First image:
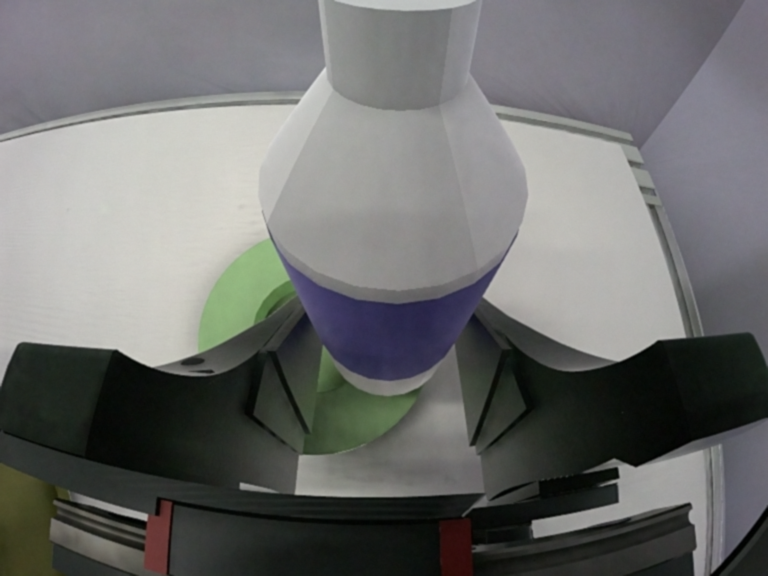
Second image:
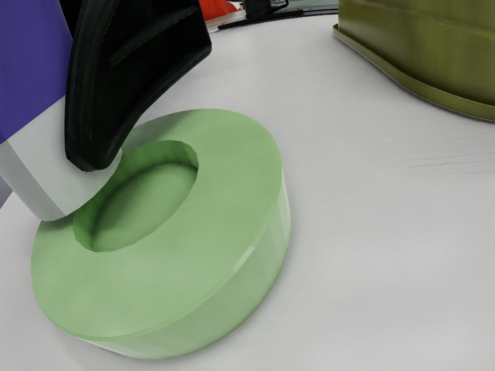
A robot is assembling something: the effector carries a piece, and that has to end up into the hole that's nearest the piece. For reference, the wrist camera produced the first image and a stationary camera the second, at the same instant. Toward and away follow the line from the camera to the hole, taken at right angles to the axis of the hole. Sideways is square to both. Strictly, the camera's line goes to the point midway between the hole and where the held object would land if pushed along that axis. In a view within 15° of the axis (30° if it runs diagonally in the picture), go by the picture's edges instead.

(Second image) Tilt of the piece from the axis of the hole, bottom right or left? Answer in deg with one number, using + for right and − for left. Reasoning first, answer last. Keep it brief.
Bottom at (74, 175)
50 mm back along its center line: (15, 75)
If it were straight, that would be at (11, 78)
The difference has a component of 4.9 px right
At about 2.65 px/mm, that's 4.9 / 2.65 = 1.8 mm
Its top leans asin(1.8 / 50) = 2° that way, so its bottom points left
Answer: -2
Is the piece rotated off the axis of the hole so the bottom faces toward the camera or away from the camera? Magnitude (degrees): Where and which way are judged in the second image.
4° away
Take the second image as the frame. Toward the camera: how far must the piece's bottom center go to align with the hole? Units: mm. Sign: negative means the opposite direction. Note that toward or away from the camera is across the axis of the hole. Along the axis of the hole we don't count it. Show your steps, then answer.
The second image: bottom at (74, 175), hole at (129, 186)
The first image: bottom at (387, 337), hole at (312, 330)
Let g be the gap along the axis, d the offset away from the second image's camera, and s the offset to the right in the second image
s ≈ -14.8 mm
In the second image it looks 19.0 mm out along the axis: 0.87 g + 0.5 d + 0.05 s = 19.0
In the first image it looks -12.0 mm out along the axis: 0.32 g - 0.77 d - 0.56 s = -12.0
Solving: g = 6.1 mm, d = 28.9 mm
Answer: 28.9
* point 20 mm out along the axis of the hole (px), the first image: (307, 315)
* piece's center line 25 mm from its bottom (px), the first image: (388, 317)
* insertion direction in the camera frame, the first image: [-0.08, 0.41, 0.91]
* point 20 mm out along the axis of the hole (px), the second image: (99, 143)
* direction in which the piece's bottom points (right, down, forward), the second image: [0.16, 0.70, 0.70]
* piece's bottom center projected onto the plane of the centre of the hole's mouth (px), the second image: (82, 185)
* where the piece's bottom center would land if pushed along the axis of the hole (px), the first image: (386, 341)
